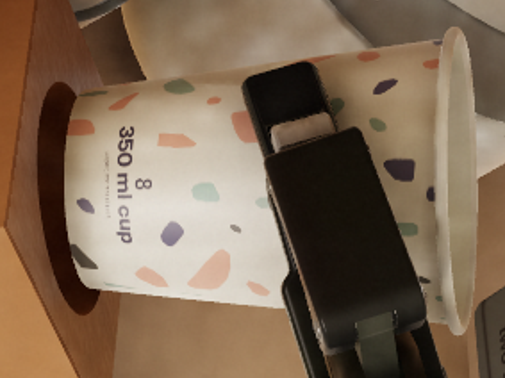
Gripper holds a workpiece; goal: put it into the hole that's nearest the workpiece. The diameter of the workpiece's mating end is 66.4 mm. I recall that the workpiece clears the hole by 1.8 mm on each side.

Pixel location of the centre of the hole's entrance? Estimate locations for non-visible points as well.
(72, 198)
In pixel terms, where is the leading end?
(89, 189)
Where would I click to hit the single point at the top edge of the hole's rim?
(60, 80)
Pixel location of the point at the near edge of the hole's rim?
(39, 202)
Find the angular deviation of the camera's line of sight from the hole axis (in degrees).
74
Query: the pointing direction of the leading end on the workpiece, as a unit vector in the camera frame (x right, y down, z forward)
[-0.98, 0.01, 0.20]
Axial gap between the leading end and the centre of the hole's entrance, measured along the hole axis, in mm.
5 mm
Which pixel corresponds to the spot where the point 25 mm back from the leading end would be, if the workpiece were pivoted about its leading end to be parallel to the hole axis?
(170, 180)
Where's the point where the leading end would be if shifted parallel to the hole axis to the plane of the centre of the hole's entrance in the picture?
(74, 190)
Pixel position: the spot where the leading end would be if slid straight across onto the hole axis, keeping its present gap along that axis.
(87, 197)
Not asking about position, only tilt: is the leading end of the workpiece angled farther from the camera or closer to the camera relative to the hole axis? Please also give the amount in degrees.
1 deg closer
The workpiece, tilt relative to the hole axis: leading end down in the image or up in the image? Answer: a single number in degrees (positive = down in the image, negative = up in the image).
-5
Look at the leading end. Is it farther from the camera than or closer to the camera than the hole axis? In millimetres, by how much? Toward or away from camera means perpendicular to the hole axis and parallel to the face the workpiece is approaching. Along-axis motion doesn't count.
3 mm farther
